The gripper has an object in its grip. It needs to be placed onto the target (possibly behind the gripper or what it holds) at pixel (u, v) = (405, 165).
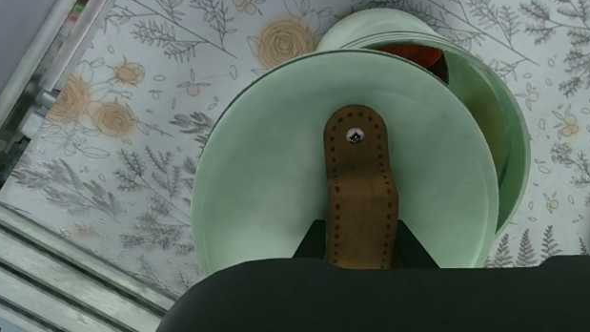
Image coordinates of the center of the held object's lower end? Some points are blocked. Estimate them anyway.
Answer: x=347, y=190

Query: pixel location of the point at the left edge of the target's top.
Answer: x=276, y=182

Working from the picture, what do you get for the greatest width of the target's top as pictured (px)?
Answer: 256 px

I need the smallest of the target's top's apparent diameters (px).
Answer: 238 px

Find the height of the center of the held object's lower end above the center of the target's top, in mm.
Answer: 8.3 mm

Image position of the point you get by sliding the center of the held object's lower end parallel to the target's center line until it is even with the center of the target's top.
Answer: x=348, y=181

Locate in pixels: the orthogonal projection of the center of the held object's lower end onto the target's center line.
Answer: x=407, y=174

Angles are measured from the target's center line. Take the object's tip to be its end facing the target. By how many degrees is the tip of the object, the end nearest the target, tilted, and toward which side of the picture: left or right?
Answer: 5° to the left

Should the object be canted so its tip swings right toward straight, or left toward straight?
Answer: Right

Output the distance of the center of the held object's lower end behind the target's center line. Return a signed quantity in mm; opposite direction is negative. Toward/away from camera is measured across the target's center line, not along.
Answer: 3.4

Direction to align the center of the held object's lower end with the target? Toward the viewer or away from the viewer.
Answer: Toward

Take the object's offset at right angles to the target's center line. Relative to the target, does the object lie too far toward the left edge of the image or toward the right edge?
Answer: It lies too far toward the left edge.

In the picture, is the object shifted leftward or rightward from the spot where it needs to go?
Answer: It's shifted leftward.

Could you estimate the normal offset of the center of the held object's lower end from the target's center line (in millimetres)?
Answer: 24.0 mm
